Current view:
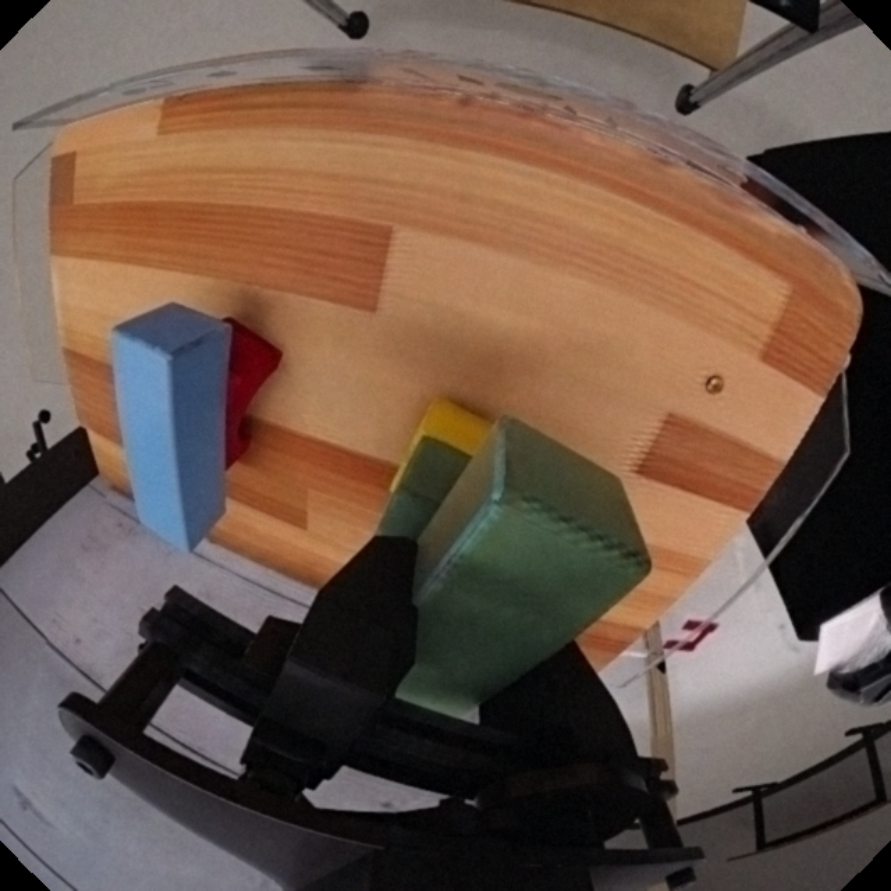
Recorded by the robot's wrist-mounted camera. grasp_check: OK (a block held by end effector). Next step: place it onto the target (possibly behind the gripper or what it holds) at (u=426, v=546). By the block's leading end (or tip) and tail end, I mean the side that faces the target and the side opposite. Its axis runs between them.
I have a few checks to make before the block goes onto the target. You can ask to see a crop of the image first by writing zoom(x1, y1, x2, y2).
zoom(310, 350, 740, 780)
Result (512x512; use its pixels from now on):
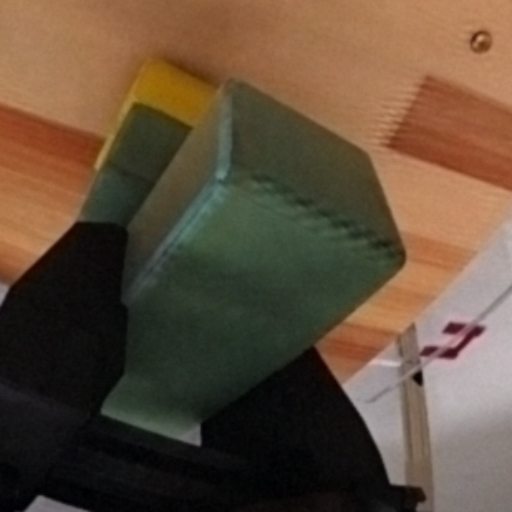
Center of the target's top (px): [138, 235]
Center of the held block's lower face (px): [180, 269]
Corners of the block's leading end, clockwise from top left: [230, 68], [370, 151], [150, 378], [50, 336]
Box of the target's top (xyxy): [65, 163, 225, 291]
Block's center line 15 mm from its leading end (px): [172, 323]
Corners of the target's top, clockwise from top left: [93, 163], [225, 217], [175, 291], [65, 247]
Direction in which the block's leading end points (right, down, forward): [0.13, -0.45, 0.88]
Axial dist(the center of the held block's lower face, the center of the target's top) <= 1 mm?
No
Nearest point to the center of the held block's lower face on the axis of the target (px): [129, 260]
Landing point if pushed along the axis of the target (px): [186, 242]
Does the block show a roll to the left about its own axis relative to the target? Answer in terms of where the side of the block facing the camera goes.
No
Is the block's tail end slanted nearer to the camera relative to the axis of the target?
Yes
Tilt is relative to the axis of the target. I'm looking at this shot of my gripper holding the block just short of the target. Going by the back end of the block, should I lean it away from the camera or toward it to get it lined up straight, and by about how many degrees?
Away from the camera, 5°
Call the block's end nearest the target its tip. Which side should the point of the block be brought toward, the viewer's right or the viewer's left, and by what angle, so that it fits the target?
The viewer's right, 3°
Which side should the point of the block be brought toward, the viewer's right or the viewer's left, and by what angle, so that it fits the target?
The viewer's right, 3°
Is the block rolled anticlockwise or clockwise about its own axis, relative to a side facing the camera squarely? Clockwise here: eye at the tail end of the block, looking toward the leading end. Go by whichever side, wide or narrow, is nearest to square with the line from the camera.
Clockwise
